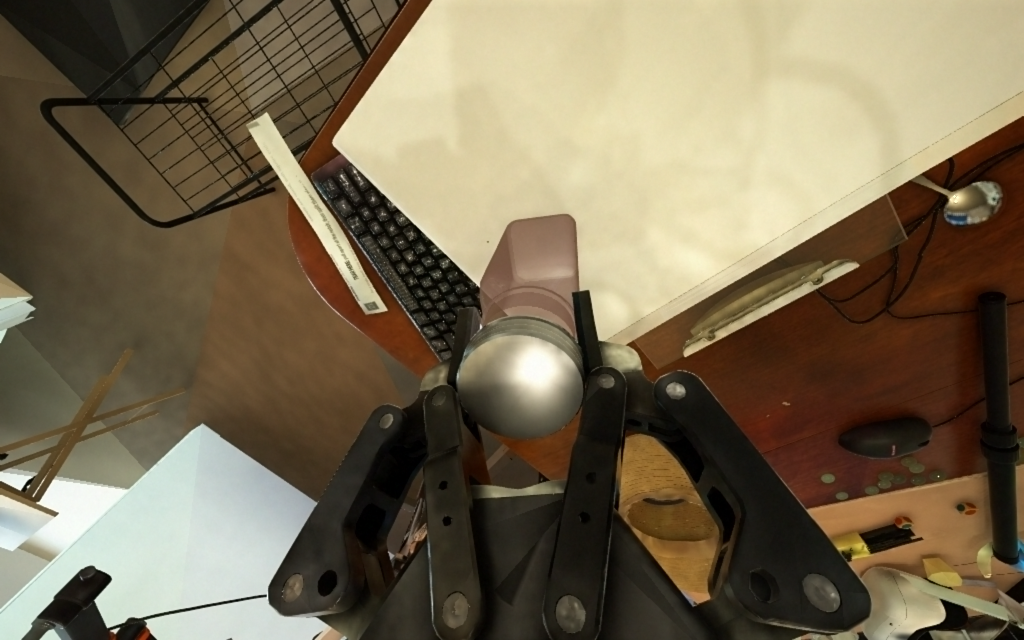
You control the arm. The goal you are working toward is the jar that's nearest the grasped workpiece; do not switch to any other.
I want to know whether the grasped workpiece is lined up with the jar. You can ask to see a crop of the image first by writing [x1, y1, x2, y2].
[440, 260, 610, 430]
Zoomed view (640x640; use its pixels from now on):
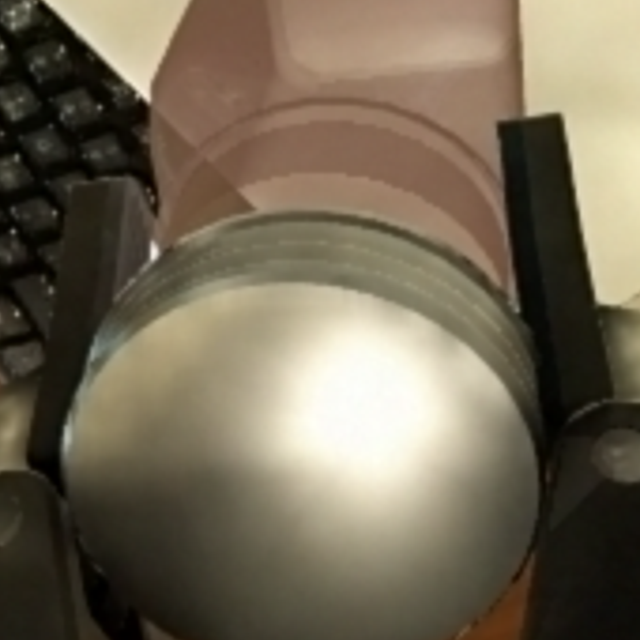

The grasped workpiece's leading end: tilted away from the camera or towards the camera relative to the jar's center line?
Away

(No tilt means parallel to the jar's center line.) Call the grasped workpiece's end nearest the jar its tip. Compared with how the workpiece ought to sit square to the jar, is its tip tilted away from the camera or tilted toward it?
Away from the camera

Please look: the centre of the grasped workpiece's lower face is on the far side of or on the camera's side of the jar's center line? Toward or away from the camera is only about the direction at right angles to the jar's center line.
Far side

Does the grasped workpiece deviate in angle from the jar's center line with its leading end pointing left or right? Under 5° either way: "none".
none

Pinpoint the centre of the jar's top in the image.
[322, 335]

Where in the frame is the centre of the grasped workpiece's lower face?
[314, 418]

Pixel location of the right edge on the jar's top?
[509, 355]

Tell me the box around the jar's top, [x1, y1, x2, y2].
[140, 173, 507, 472]

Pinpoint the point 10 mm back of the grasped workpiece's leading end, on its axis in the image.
[306, 482]

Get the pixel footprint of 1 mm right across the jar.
10.0

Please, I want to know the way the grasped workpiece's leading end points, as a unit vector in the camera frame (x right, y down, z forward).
[0.10, -0.43, 0.90]

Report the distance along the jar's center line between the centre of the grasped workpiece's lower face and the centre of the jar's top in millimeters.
11 mm

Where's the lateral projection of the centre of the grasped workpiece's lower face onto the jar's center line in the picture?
[315, 404]

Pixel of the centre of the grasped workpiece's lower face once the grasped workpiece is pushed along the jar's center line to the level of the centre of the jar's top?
[321, 349]

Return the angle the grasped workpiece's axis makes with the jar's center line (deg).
7°
